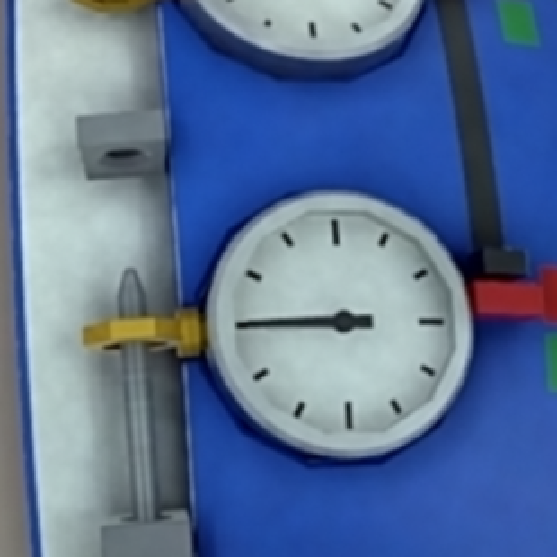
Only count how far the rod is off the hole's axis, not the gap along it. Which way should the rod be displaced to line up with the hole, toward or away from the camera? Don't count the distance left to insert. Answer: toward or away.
away
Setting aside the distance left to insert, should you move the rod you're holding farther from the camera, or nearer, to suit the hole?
Farther
